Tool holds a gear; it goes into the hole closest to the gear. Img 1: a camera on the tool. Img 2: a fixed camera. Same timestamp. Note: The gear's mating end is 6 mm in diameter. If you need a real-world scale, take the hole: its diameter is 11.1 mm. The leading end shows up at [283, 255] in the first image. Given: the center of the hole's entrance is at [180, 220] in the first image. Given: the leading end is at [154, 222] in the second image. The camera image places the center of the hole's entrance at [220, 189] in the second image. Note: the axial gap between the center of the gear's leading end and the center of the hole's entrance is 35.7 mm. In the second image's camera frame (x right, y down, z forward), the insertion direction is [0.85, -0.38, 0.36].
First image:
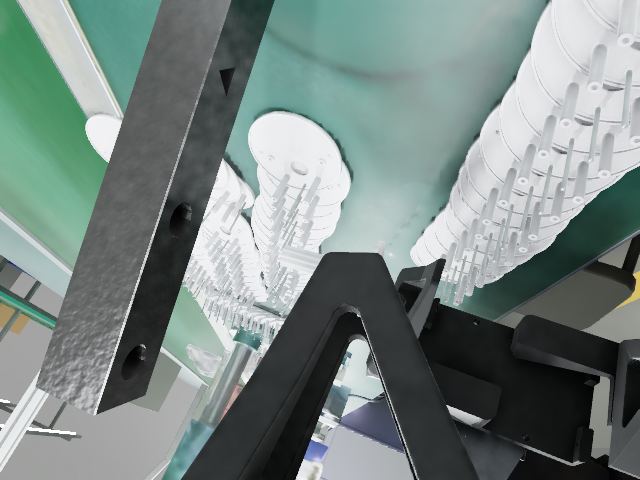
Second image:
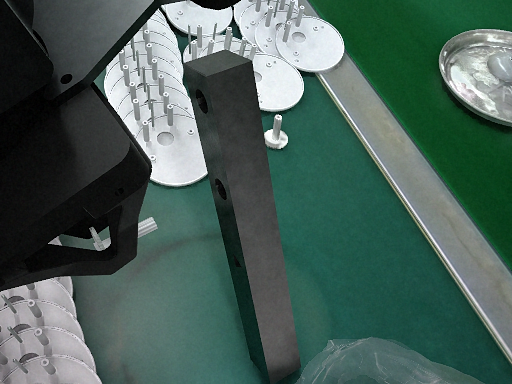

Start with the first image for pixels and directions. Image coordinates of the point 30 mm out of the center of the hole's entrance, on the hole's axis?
[269, 250]
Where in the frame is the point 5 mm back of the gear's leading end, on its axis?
[300, 259]
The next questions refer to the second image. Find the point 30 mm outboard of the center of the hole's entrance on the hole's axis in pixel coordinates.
[163, 214]
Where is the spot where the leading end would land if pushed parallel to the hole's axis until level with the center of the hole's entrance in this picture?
[224, 192]
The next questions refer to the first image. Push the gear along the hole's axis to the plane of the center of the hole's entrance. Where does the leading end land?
[175, 218]
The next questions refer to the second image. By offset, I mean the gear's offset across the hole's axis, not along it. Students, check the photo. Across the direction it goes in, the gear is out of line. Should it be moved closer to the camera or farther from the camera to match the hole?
Farther
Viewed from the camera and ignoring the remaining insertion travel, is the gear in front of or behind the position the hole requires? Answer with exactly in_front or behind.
in_front
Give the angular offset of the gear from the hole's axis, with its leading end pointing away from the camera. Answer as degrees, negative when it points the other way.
-2
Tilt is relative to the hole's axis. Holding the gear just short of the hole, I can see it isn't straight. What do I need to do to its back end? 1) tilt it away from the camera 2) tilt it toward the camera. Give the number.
2
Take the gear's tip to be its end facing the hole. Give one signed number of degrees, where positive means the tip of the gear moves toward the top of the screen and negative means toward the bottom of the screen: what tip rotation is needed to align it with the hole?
-3
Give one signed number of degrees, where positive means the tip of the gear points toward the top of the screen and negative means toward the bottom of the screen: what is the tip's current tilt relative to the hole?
3
